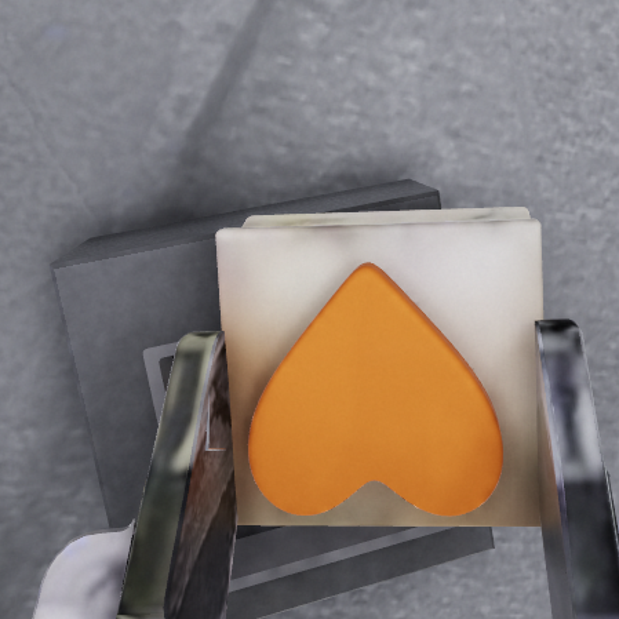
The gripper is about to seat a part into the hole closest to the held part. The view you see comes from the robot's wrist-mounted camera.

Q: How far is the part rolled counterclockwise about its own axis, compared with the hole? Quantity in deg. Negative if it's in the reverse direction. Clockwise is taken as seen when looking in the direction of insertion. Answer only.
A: -7.0
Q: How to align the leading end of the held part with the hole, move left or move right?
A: left
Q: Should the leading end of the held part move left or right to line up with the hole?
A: left
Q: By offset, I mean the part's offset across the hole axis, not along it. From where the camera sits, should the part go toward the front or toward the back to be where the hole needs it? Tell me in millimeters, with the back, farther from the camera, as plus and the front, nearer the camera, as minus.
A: +23 mm
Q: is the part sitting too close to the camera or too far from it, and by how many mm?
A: too close to the camera, 23 mm
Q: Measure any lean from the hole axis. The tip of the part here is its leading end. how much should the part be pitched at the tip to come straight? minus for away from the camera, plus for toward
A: +4.8°
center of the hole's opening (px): (310, 443)
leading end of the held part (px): (391, 341)
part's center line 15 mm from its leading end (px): (383, 371)
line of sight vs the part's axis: 19.0°
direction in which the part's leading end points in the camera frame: [0.08, -0.07, 0.99]
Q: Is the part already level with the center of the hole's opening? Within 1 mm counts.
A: no
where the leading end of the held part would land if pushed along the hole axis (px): (374, 311)
